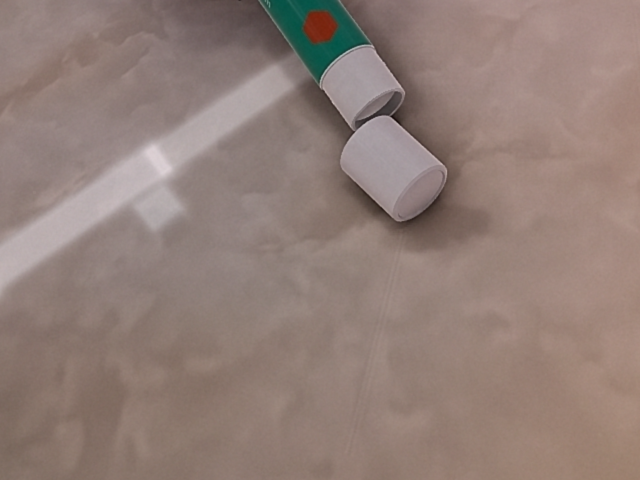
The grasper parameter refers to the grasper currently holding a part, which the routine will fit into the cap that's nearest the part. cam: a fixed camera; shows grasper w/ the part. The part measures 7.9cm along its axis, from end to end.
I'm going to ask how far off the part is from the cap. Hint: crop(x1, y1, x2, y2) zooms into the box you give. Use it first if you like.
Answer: crop(270, 0, 560, 290)
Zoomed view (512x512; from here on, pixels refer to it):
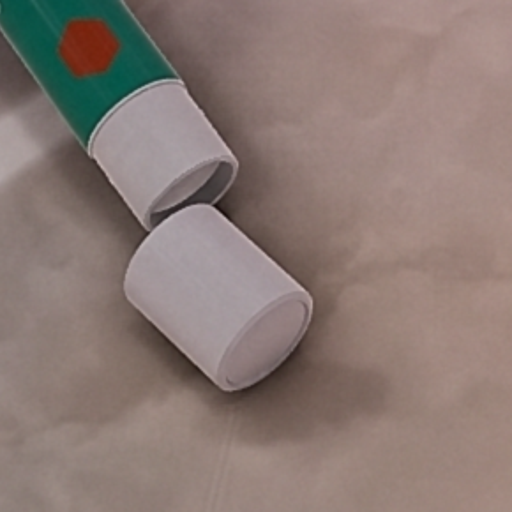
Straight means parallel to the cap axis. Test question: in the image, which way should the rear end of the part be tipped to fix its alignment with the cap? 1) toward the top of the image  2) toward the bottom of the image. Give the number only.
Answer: 2
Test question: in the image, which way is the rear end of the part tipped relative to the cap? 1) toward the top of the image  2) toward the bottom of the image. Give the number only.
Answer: 1
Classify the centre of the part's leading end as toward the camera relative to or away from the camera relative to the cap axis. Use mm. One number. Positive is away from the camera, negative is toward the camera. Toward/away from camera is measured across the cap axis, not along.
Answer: 2.1
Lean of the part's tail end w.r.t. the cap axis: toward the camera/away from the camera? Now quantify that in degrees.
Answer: toward, 8°
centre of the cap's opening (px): [172, 255]
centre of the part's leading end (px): [192, 196]
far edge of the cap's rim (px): [193, 273]
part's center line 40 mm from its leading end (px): [60, 15]
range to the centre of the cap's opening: 20.3 cm
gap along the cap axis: 5.7 mm
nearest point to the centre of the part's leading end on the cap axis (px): [149, 234]
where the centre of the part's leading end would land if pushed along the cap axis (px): [215, 217]
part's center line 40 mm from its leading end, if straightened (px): [41, 62]
